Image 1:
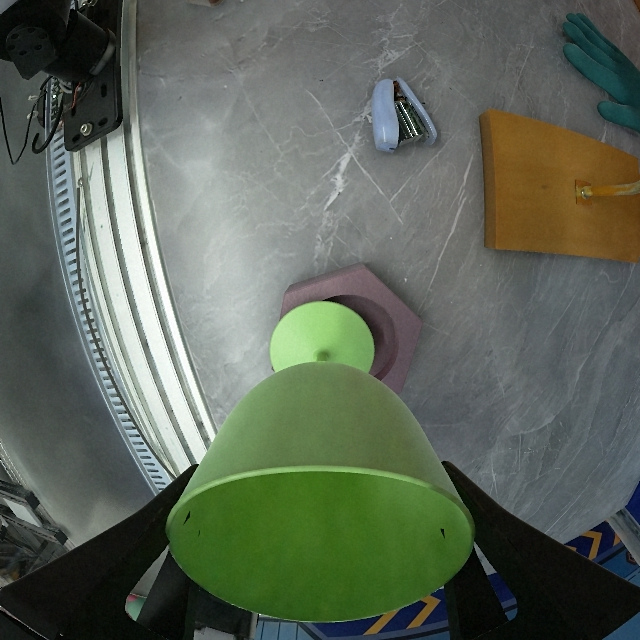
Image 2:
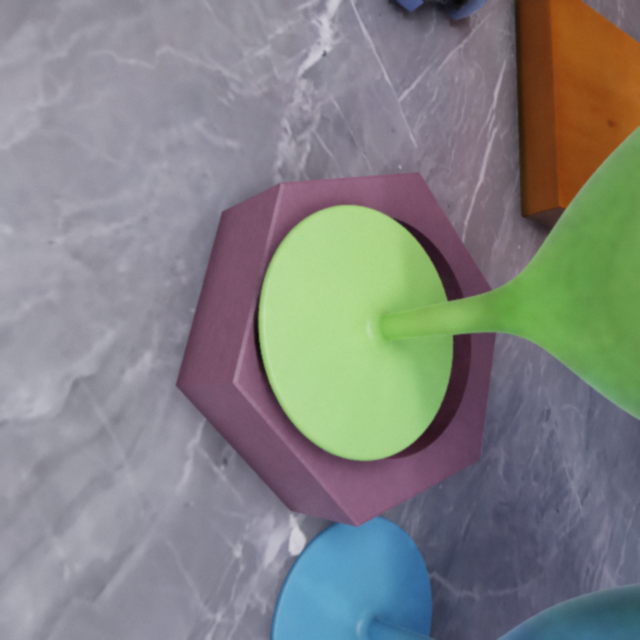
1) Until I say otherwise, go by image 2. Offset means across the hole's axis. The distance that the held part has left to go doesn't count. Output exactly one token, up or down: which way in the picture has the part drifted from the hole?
up
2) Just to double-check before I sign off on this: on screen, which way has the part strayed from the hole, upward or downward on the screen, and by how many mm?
Upward, 2 mm
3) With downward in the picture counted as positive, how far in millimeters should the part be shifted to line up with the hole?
+2 mm
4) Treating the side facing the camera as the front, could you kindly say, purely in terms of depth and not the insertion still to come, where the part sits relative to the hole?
In front of it
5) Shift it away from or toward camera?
Away
